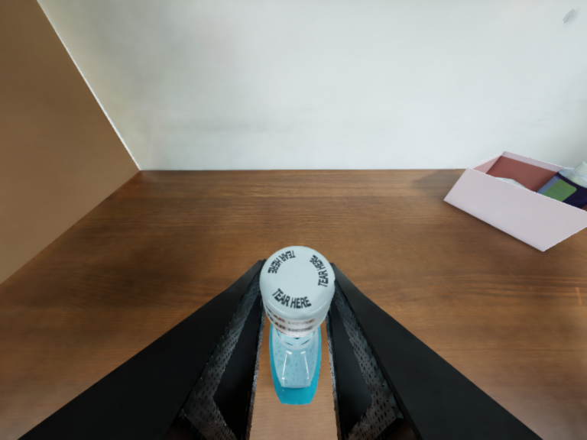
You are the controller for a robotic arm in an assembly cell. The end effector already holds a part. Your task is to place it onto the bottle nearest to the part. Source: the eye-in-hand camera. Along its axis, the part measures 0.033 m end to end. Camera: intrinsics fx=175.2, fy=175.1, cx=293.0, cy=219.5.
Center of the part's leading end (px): x=296, y=303
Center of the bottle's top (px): x=295, y=316
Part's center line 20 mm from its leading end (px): x=296, y=288
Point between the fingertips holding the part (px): x=296, y=268
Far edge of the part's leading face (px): x=297, y=275
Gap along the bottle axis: 21 mm
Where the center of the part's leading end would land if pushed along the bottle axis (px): x=295, y=316

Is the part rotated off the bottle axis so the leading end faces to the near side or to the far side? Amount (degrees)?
3° to the far side

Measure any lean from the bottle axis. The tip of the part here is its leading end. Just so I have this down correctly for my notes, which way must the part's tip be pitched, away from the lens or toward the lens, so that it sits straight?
Toward

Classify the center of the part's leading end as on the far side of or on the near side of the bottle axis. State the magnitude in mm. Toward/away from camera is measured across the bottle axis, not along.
0 mm
